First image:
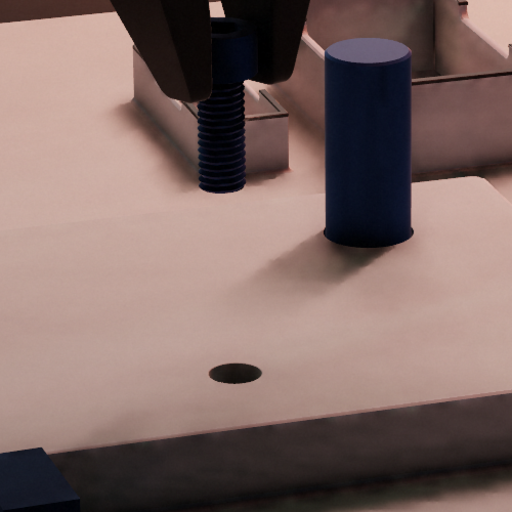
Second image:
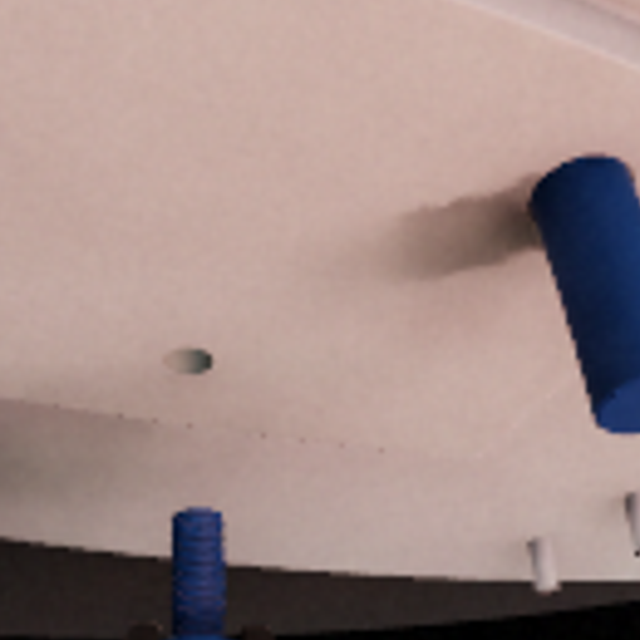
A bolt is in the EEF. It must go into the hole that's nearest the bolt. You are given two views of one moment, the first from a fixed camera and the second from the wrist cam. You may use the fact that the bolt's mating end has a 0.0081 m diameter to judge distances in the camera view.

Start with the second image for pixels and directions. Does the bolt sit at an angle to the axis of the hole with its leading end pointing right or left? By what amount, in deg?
0°
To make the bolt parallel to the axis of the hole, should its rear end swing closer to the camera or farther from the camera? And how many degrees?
0°
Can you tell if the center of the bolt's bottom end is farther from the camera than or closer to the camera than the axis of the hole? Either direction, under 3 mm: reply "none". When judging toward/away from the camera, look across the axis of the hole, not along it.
closer
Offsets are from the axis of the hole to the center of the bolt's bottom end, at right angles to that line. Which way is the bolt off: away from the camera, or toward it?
toward
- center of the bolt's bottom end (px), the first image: [222, 186]
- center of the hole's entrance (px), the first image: [235, 372]
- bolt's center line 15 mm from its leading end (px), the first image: [220, 103]
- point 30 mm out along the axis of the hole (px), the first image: [232, 209]
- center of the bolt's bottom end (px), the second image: [197, 518]
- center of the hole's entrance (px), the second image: [187, 362]
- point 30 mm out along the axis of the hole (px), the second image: [187, 519]
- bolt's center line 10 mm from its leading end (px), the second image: [198, 579]
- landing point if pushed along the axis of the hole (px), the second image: [196, 344]
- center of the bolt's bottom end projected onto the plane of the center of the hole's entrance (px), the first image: [225, 360]
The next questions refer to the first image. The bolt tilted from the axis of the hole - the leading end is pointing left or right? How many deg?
0°
